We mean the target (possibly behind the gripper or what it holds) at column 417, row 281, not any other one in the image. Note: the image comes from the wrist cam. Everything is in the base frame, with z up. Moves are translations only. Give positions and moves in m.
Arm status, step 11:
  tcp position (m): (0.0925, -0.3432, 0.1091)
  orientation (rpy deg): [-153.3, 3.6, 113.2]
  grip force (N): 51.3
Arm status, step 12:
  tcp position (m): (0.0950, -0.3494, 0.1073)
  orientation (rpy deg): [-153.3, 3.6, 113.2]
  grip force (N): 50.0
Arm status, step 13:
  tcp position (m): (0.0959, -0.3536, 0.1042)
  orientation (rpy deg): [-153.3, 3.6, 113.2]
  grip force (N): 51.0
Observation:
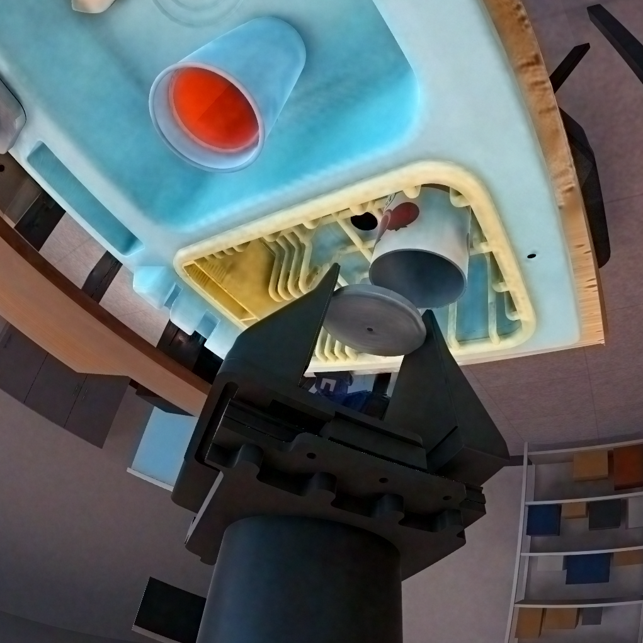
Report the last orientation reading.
[-153.3, 3.6, 113.2]

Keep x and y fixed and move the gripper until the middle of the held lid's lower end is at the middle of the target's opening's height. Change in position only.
(0.0000, 0.0000, -0.0195)
